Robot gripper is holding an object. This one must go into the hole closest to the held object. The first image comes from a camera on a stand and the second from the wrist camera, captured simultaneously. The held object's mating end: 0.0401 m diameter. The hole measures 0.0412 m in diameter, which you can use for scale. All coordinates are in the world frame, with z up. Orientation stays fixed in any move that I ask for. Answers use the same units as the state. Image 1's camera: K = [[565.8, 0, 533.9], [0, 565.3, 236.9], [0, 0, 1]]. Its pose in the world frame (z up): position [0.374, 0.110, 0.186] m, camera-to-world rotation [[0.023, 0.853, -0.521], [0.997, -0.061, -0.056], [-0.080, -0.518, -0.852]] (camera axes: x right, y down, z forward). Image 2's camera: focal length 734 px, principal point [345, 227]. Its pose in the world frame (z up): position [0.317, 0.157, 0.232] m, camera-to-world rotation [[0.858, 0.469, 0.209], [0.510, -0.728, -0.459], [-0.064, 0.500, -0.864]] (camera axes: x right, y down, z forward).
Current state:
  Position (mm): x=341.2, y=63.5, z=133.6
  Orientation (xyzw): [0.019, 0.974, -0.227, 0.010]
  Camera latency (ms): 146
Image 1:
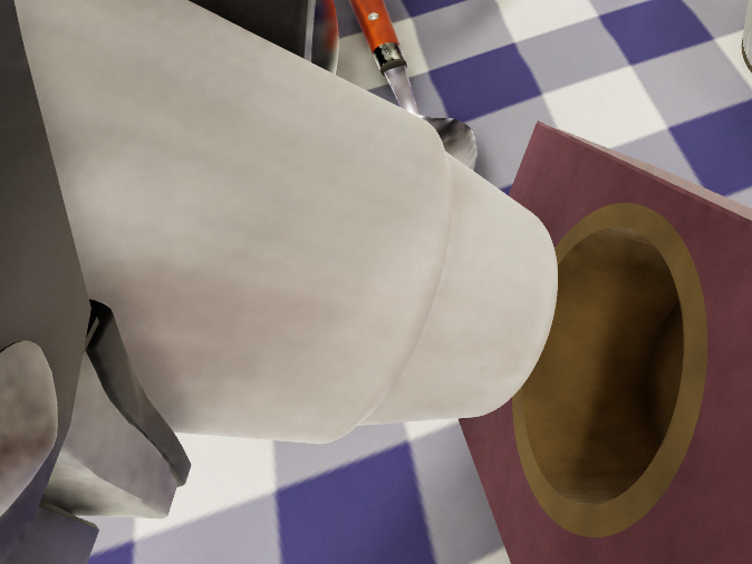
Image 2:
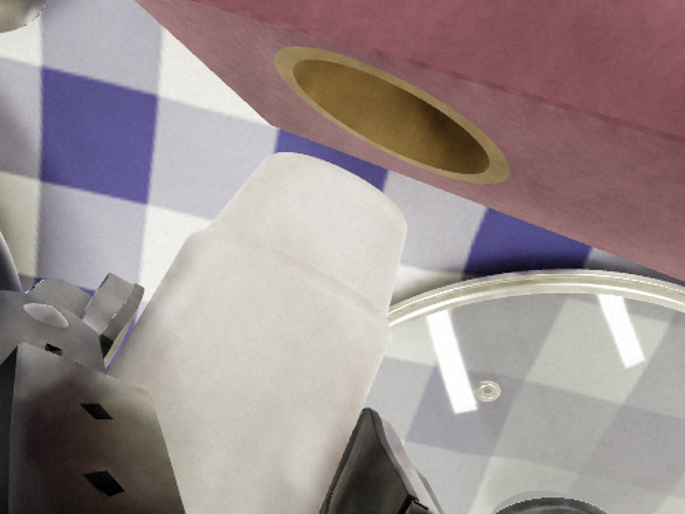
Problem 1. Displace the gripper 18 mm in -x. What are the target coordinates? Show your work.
Now at x=341.2, y=63.5, z=133.6
Move by x=-18.0, y=0.0, z=0.0
x: 341.2 - 18.0 = 323.2
y: 63.5 + 0.0 = 63.5
z: 133.6 + 0.0 = 133.6
So: x=323.2, y=63.5, z=133.6
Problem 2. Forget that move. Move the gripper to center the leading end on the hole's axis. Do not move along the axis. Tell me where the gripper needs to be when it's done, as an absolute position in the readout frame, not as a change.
x=344.2, y=61.9, z=131.3
